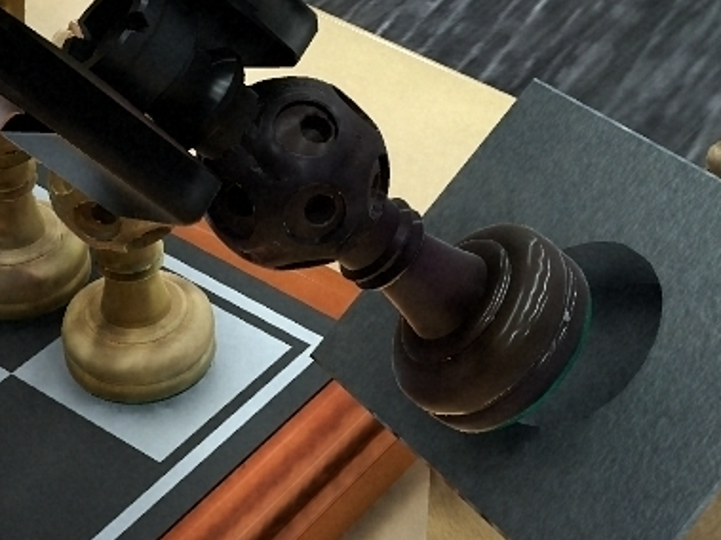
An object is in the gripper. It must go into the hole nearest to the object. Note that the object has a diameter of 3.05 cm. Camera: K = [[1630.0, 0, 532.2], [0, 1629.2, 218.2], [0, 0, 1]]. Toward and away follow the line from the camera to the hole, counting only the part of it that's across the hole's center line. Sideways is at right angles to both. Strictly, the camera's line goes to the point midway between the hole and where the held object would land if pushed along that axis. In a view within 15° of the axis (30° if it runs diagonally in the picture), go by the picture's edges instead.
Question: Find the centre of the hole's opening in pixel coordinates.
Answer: [570, 331]
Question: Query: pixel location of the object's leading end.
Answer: [513, 344]
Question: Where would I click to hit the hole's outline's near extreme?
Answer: [631, 381]
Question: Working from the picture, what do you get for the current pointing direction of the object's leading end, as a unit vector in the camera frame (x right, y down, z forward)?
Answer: [0.63, 0.54, 0.56]
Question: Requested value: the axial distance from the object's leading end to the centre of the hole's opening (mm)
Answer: 6.9 mm
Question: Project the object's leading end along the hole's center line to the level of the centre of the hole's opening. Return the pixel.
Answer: [539, 365]
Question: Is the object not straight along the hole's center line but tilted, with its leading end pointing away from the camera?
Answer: no
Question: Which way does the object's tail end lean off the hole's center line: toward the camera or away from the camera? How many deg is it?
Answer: away, 8 degrees
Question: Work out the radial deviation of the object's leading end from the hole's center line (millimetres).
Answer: 7.0 mm
